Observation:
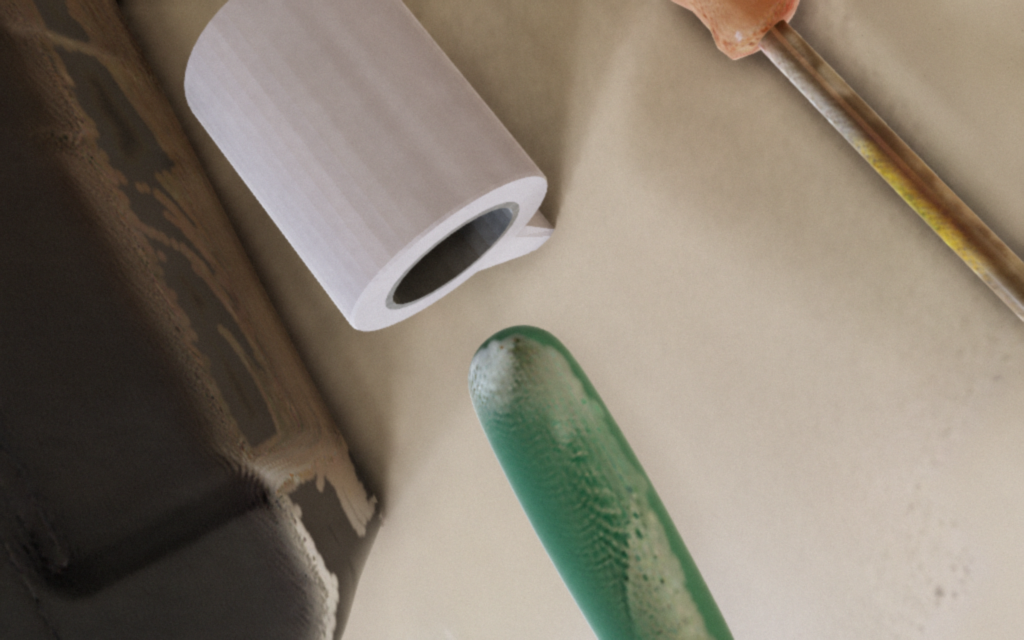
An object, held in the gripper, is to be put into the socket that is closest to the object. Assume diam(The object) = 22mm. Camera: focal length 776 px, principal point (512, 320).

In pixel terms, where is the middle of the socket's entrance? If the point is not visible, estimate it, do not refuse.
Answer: (453, 257)
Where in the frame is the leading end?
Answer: (496, 334)
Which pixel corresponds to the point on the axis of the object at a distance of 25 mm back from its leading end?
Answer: (564, 452)
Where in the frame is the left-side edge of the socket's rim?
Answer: (394, 303)
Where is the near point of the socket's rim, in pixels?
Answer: (441, 240)
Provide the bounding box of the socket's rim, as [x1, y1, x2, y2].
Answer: [392, 207, 512, 304]
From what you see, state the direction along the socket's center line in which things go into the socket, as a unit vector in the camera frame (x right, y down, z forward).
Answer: [-0.61, -0.78, 0.14]
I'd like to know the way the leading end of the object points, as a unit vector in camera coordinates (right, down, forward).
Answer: [-0.48, -0.83, 0.27]
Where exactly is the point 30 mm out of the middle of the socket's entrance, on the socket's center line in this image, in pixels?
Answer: (563, 397)
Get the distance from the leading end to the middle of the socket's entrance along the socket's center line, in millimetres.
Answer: 12.9
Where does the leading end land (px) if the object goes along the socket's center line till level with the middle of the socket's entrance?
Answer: (455, 281)
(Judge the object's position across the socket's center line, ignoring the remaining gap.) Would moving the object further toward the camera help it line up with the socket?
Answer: Yes
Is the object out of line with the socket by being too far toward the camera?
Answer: No
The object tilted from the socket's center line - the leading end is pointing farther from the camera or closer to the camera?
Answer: farther
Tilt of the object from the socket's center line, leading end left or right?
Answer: right
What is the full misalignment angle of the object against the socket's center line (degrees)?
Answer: 11
